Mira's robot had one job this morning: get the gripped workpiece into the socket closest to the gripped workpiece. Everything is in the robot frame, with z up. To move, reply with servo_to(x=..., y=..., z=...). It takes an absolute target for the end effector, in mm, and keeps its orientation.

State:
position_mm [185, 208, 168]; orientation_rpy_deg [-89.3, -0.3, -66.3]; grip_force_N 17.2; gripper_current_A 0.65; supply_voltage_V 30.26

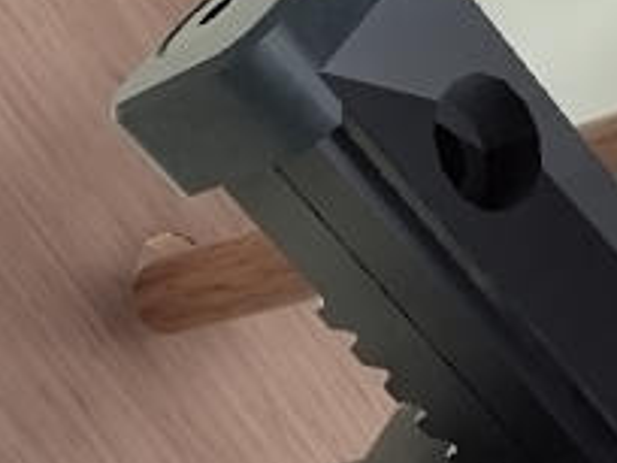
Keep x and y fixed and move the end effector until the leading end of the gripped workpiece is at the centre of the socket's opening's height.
servo_to(x=185, y=208, z=160)

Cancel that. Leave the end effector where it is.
servo_to(x=185, y=208, z=168)

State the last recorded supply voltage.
30.26 V
